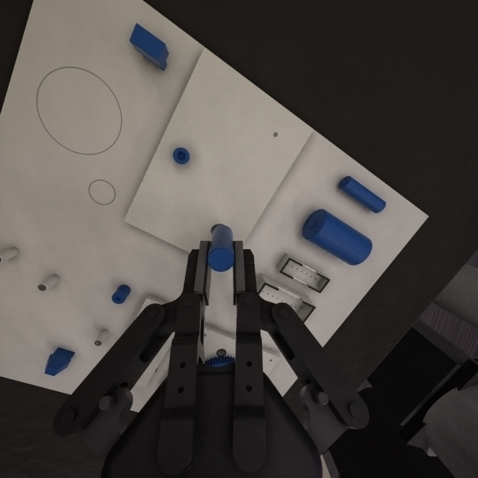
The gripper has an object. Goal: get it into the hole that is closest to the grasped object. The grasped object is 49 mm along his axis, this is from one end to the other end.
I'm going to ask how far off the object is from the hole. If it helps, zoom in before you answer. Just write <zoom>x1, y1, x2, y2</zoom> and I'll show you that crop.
<zoom>170, 180, 270, 280</zoom>
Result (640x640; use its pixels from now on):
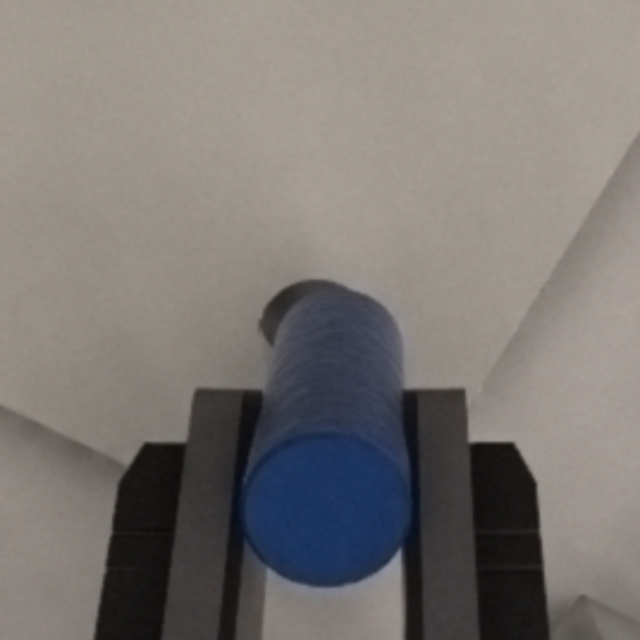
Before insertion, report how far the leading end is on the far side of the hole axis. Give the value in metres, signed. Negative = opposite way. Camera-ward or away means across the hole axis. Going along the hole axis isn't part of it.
-0.0073
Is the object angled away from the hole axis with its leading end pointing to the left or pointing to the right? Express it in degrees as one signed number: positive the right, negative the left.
4
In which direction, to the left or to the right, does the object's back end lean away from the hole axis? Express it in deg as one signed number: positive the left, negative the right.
4
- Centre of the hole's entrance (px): x=316, y=336
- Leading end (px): x=339, y=348
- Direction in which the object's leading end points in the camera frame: [-0.04, -0.33, 0.94]
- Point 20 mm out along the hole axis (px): x=321, y=380
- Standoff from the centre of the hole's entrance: 0.0302 m
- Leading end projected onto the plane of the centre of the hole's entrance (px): x=328, y=285
